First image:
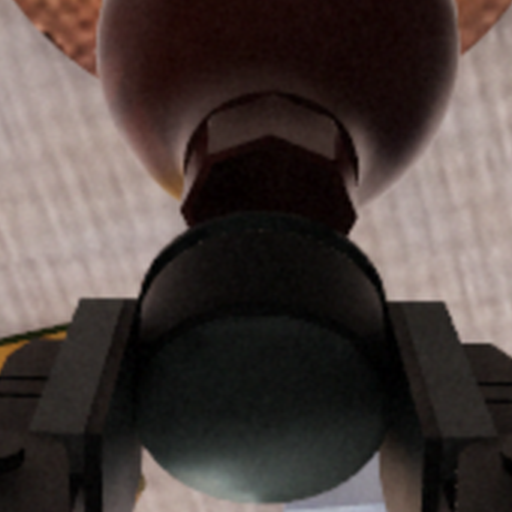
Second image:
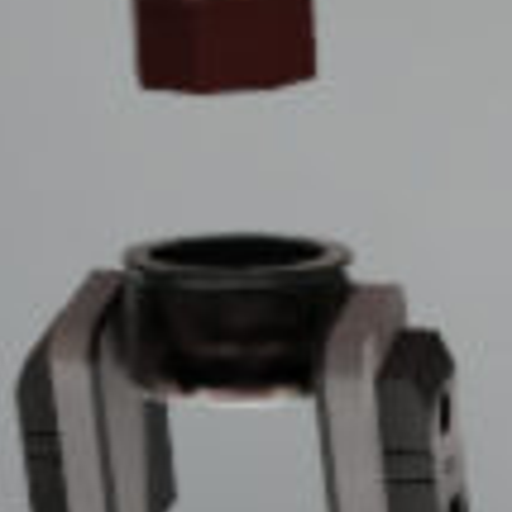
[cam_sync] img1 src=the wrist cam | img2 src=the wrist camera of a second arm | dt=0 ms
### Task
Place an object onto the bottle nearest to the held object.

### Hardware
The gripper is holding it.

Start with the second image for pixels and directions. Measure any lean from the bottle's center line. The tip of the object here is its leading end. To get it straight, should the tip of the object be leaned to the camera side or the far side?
Lean it 4° to the camera side.
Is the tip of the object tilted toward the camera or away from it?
away
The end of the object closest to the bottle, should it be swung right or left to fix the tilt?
It should be swung left.
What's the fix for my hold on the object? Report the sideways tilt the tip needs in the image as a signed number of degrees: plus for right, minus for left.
-3°
